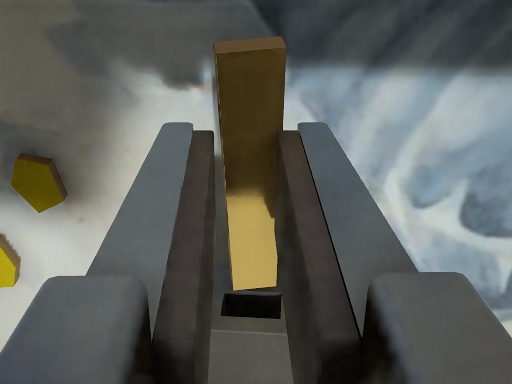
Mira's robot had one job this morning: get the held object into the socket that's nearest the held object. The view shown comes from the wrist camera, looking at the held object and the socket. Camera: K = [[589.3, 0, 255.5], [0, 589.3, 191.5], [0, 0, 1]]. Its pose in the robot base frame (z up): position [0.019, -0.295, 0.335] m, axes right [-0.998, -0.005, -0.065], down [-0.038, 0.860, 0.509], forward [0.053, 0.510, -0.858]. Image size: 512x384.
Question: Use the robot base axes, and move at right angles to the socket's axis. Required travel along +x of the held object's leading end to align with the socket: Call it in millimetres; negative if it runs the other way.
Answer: 0.0
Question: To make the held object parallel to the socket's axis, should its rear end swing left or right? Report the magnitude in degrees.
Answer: 1° left
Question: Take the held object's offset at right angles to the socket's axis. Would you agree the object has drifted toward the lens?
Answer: No
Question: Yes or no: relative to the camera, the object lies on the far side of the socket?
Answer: Yes
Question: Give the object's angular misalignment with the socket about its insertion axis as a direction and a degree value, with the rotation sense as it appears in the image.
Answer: anticlockwise 14 deg
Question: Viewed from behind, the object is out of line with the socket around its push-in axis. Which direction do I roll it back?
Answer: Clockwise
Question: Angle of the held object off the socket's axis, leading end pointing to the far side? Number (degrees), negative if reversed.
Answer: -8
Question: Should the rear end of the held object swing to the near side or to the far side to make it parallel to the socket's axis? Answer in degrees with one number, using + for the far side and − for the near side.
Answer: -8
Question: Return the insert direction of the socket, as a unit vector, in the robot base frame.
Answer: [0.00, 0.96, -0.28]
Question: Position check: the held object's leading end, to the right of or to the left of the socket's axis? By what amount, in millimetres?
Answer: 0.4 mm right
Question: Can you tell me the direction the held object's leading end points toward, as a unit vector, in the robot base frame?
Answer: [0.00, 0.99, -0.14]
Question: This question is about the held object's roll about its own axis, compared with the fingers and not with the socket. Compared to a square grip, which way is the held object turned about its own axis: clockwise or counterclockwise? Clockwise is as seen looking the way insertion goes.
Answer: counterclockwise
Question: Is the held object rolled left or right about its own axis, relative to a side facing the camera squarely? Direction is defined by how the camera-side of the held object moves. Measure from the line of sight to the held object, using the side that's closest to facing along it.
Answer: right
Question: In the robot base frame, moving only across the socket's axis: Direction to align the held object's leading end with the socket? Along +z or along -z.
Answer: +z
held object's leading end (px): (253, 281)
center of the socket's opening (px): (251, 304)
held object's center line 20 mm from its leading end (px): (252, 196)
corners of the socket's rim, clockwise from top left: (223, 289), (281, 292), (280, 319), (220, 316)
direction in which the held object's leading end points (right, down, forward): [0.01, 0.78, 0.62]
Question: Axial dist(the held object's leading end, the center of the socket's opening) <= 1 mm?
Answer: yes
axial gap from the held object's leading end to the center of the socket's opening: 0.6 mm
